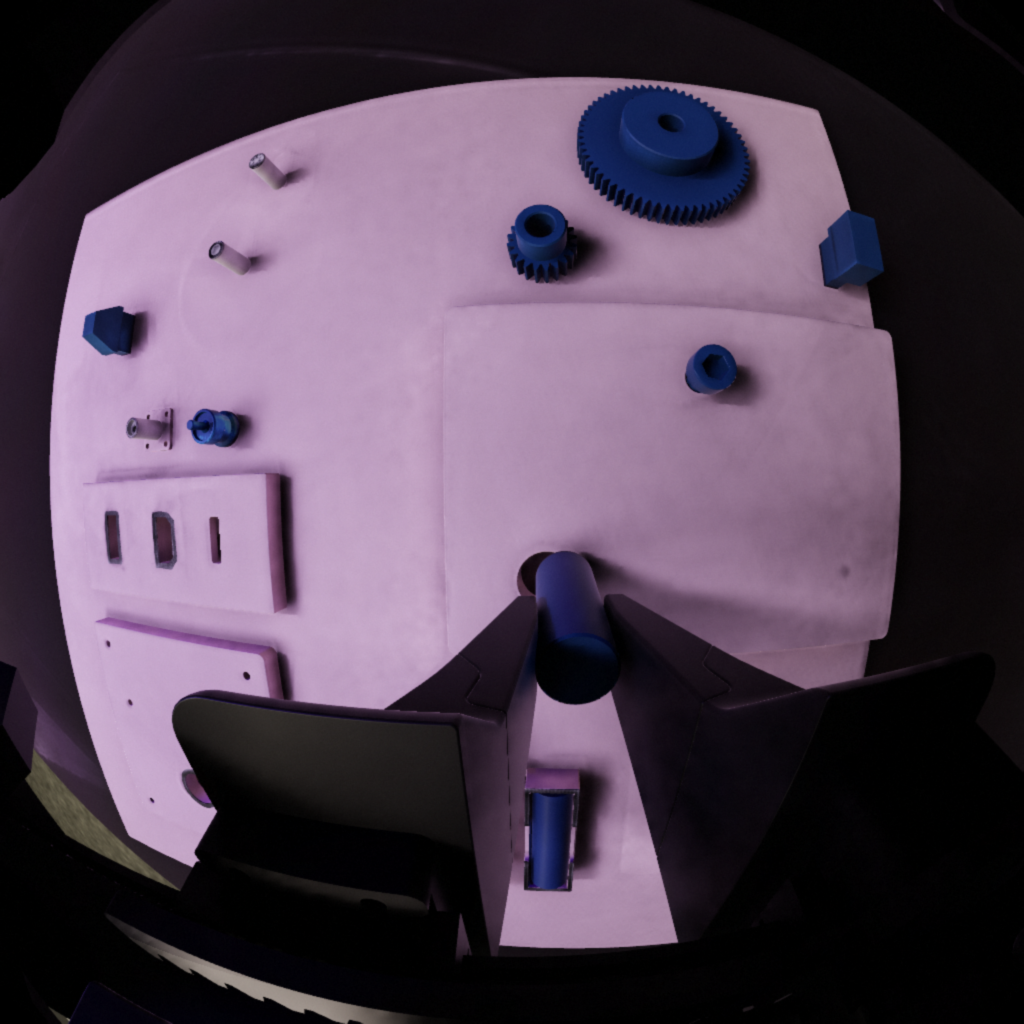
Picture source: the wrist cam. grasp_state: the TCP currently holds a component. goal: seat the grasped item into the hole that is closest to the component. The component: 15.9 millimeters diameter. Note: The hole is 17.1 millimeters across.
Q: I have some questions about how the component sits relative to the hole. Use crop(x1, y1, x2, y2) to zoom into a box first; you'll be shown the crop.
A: crop(460, 500, 660, 700)
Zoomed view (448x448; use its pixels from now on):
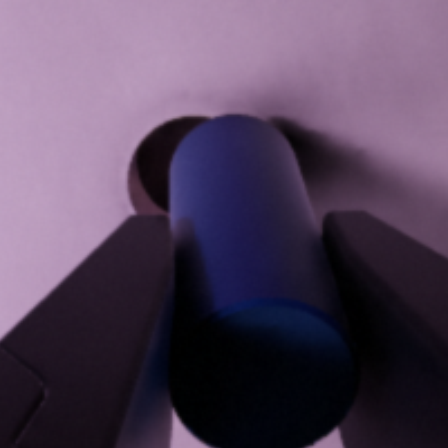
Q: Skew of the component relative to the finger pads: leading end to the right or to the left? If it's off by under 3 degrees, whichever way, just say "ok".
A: ok
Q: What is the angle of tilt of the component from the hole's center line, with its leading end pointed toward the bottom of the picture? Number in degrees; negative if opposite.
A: -9
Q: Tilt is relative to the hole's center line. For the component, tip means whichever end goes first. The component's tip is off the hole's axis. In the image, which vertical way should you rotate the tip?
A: Down
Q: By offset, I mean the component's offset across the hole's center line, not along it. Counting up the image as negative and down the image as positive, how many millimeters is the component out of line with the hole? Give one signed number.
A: -2 mm
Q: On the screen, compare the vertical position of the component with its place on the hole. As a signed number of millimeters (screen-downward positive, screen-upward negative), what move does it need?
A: +2 mm
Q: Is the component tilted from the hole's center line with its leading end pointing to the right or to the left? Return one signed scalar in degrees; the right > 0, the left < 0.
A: -3
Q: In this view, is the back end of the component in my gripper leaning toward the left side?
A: No
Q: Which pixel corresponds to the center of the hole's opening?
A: (195, 182)
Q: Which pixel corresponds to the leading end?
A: (233, 173)
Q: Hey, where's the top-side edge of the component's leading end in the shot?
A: (235, 112)
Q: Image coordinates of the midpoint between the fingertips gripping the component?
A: (230, 262)
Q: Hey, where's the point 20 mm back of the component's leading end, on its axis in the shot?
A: (243, 239)
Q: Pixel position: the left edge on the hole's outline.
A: (128, 181)
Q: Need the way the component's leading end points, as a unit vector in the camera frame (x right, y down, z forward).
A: [0.05, -0.22, 0.97]
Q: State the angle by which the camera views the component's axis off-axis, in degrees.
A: 21
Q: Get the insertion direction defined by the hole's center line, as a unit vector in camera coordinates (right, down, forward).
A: [0.10, -0.07, 0.99]
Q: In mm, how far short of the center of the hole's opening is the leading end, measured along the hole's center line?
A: Unclear when looking along the axis: probably 0 to 14 mm. A side view would settle it.
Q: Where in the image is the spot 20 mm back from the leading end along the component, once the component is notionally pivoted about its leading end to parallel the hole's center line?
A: (235, 211)
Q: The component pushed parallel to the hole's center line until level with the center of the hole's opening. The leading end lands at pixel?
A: (233, 166)
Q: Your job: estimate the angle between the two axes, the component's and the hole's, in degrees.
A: 9
